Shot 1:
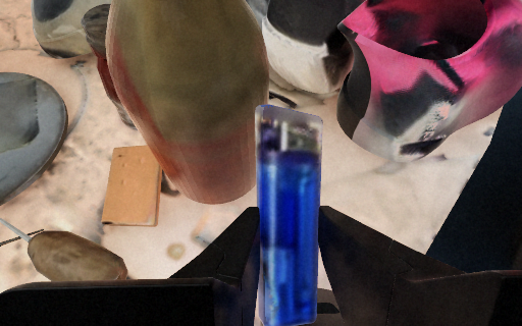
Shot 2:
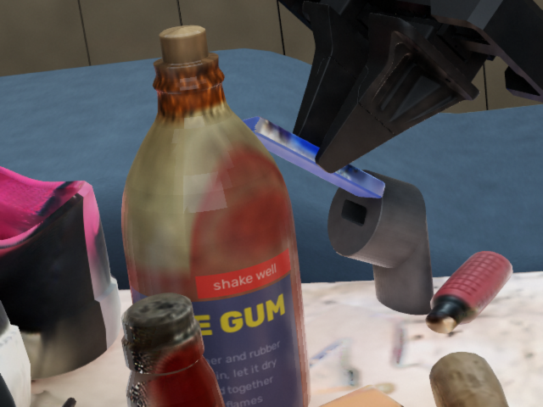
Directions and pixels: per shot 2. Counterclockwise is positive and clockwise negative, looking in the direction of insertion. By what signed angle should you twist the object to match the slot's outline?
-11°

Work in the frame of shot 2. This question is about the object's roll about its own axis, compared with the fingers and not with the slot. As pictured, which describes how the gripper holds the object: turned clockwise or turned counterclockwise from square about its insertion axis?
It's held turned counterclockwise from square.

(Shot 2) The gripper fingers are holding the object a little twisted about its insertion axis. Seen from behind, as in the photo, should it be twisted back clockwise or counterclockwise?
Clockwise

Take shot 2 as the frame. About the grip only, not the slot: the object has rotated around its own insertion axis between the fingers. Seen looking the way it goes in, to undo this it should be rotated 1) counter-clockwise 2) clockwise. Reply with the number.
2

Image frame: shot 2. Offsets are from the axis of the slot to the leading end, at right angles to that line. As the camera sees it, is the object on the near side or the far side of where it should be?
the near side

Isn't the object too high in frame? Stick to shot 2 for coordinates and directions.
Yes

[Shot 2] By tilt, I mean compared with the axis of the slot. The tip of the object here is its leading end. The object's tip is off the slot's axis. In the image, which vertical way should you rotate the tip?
Up

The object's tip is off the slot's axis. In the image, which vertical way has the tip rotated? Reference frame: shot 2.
Down
